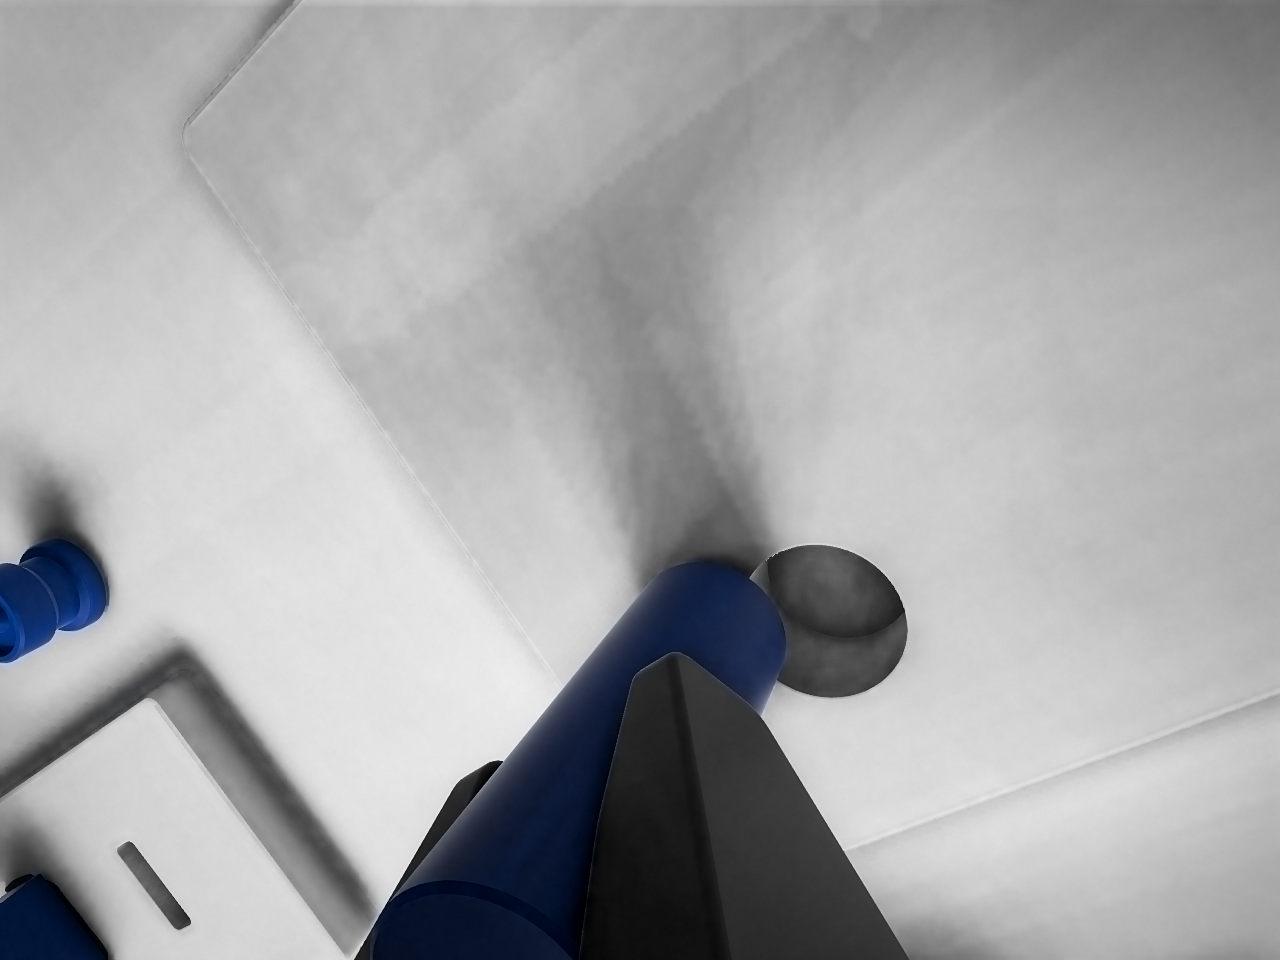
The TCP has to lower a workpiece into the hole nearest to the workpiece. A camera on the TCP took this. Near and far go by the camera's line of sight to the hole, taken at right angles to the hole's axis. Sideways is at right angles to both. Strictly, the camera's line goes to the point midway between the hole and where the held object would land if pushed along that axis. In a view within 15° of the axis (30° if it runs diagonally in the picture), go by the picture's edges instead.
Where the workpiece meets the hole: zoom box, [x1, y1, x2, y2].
[480, 320, 1120, 960]
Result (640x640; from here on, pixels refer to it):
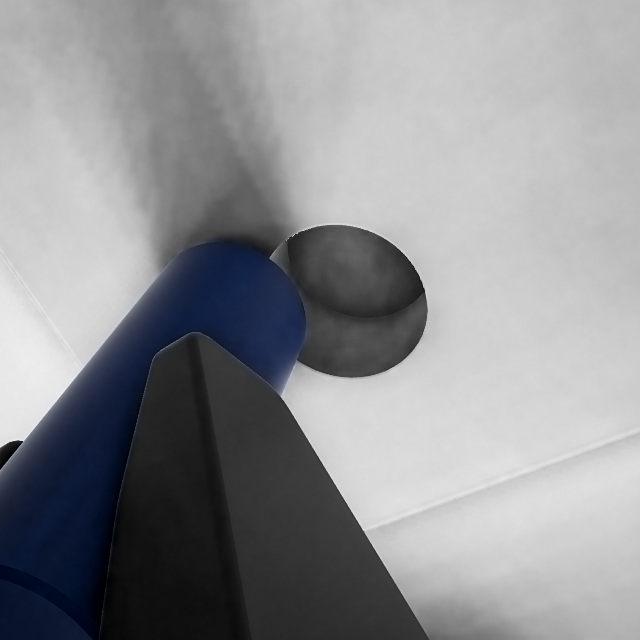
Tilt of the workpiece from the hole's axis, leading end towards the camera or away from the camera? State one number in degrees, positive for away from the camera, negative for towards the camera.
0
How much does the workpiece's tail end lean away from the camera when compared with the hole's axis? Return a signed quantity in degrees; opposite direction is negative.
0
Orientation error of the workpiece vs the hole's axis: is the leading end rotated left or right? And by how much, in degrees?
0°
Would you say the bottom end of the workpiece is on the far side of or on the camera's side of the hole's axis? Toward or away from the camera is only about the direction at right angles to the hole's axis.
far side
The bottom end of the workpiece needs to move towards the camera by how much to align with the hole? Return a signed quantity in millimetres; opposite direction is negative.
+5
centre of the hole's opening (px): (341, 303)
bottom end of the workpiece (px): (229, 313)
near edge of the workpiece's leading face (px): (258, 249)
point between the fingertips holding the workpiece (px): (122, 432)
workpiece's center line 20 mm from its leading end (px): (166, 416)
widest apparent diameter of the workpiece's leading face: 159 px
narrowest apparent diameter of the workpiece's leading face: 136 px
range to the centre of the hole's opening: 10.4 cm
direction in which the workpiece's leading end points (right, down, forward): [0.33, -0.30, 0.90]
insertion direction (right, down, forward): [0.32, -0.31, 0.90]
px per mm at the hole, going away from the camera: 8.8
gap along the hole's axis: 3 mm
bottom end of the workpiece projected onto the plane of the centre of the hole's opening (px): (236, 301)
